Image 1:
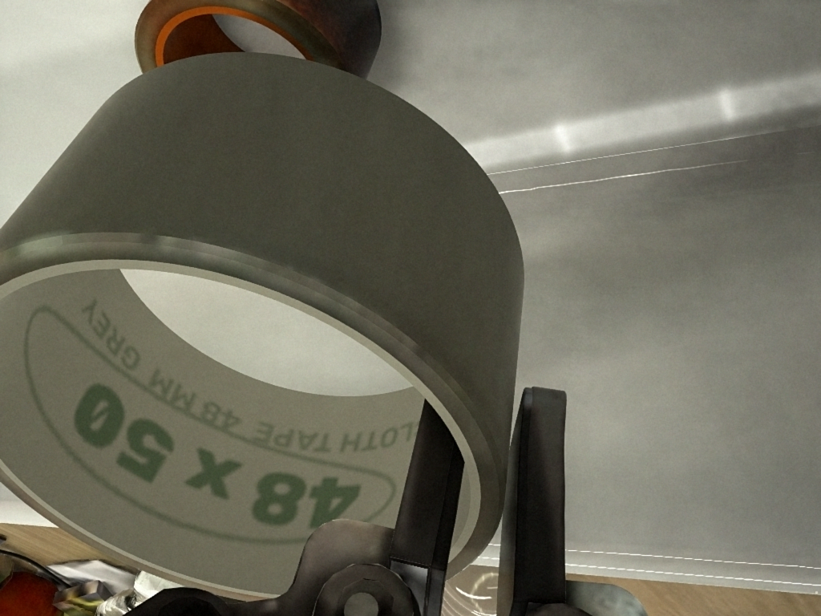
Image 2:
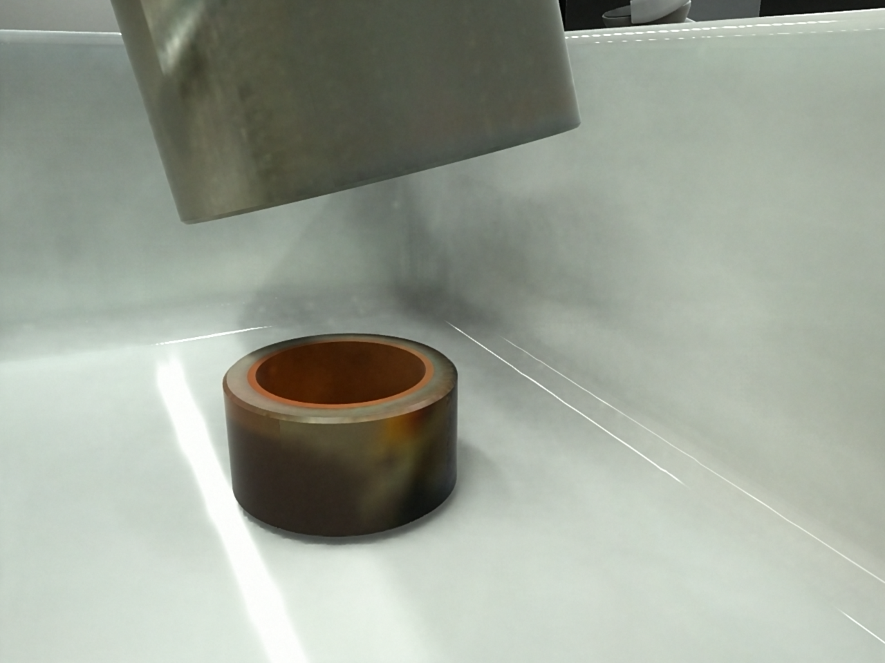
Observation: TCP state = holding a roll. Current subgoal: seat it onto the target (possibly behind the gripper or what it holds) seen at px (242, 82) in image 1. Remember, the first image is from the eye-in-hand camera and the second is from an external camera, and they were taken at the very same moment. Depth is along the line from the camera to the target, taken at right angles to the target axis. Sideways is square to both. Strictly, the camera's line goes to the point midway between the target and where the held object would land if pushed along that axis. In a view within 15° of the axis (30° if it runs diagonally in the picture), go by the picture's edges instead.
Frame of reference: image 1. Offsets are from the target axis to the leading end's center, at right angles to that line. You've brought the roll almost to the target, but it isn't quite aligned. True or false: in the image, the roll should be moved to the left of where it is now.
True
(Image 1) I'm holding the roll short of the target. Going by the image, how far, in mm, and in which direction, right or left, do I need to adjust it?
24 mm, left
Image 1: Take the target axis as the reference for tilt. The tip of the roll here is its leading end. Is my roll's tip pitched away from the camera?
Yes.
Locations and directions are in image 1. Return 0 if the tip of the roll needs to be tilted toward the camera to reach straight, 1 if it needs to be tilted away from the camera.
0
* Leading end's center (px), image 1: (297, 261)
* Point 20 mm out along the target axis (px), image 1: (207, 150)
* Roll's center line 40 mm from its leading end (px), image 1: (233, 423)
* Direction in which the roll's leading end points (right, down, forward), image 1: [0.16, -0.68, 0.72]
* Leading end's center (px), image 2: (384, 173)
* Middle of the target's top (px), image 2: (340, 369)
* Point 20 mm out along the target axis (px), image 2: (336, 274)
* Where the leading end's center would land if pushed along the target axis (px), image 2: (388, 333)
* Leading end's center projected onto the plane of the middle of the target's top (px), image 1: (349, 126)
